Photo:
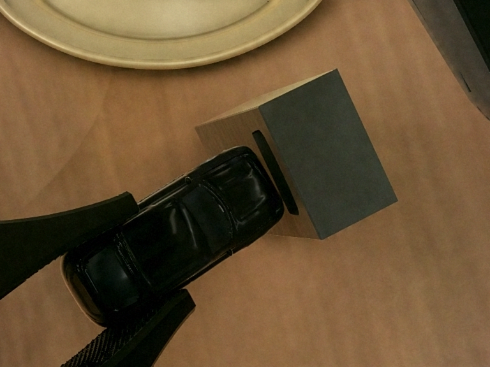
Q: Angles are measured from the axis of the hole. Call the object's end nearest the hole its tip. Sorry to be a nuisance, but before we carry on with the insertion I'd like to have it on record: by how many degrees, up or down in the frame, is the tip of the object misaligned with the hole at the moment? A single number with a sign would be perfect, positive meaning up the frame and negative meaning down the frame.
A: +5°
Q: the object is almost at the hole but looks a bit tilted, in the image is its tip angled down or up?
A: its tip is angled up.
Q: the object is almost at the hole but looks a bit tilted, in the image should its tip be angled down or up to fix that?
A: its tip should be angled down.
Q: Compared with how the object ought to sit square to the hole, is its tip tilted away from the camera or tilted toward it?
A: Away from the camera
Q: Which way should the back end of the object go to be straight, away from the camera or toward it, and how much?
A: Away from the camera, 4 degrees.
